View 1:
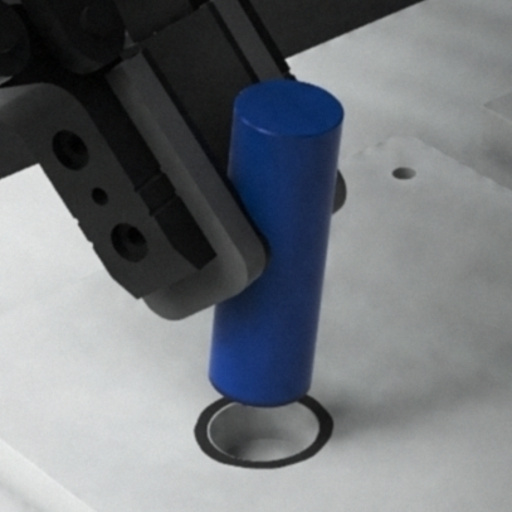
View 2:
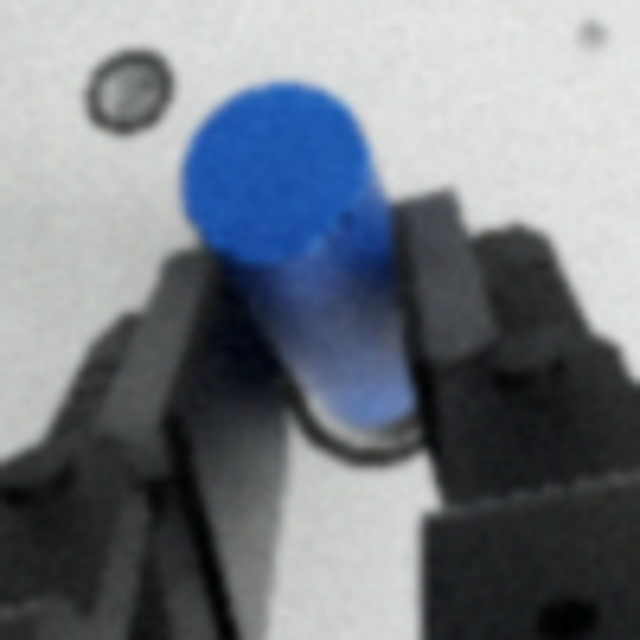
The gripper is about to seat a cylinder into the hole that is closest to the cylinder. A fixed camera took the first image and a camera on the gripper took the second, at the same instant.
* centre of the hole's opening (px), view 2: (375, 369)
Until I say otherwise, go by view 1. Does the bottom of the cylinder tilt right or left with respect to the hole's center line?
left
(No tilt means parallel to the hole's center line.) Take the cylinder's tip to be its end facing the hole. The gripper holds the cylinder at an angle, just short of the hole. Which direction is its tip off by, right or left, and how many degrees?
Left, 7 degrees
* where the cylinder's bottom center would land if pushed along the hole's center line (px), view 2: (377, 370)
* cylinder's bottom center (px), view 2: (368, 354)
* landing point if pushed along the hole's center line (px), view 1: (261, 428)
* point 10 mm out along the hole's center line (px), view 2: (366, 351)
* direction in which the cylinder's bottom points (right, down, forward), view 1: [-0.05, 0.82, 0.57]
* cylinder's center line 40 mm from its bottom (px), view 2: (295, 210)
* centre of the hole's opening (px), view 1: (263, 428)
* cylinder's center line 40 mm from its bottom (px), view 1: (283, 159)
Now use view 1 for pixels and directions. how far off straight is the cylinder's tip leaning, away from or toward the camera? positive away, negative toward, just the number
+2°
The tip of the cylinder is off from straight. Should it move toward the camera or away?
toward
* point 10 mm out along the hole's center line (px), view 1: (261, 375)
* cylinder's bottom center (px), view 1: (259, 379)
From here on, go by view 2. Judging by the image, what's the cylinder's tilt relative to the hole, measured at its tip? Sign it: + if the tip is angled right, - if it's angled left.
3°
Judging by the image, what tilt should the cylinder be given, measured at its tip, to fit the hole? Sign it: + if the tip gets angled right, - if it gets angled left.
-3°
